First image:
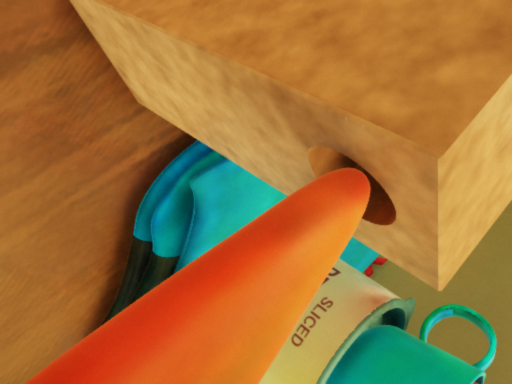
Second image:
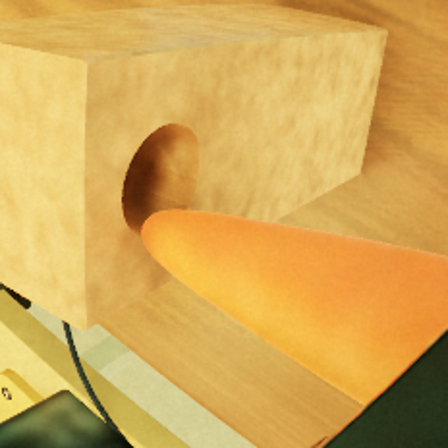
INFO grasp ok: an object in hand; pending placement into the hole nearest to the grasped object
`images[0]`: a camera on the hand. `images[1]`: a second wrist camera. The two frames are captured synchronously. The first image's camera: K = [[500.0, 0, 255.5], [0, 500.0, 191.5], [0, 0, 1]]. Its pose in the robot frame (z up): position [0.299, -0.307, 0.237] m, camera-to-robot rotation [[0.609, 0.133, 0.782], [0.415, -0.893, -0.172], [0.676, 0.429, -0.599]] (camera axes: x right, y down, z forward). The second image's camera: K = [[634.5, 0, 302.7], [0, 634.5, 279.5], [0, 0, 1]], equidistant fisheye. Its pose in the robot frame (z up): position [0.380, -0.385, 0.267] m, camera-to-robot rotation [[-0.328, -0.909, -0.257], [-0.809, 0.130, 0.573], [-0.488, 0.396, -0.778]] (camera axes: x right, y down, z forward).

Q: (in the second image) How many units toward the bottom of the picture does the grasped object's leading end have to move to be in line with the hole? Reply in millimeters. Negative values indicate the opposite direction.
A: -7.5
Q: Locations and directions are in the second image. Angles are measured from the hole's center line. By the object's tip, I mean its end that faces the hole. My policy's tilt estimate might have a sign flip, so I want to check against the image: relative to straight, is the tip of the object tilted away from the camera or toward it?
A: The tip is tilted toward the camera.
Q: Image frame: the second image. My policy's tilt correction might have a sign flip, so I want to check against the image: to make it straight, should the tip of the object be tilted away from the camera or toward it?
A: The tip should be tilted away from the camera.
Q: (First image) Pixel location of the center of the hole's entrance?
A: [349, 186]
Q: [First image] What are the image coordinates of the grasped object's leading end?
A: [362, 174]
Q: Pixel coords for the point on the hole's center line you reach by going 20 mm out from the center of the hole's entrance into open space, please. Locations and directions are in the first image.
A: [272, 272]
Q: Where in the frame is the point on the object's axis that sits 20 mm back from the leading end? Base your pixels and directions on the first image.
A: [274, 263]
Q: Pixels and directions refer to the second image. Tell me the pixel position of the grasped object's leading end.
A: [146, 226]
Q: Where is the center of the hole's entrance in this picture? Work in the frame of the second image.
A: [163, 181]
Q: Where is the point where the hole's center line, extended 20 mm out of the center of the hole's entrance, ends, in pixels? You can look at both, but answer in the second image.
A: [271, 221]
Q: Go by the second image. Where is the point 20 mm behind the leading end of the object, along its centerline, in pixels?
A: [254, 271]
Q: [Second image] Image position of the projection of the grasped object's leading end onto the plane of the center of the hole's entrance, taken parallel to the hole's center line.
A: [145, 226]
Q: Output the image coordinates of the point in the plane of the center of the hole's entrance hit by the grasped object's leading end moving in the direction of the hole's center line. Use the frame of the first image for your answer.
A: [362, 174]
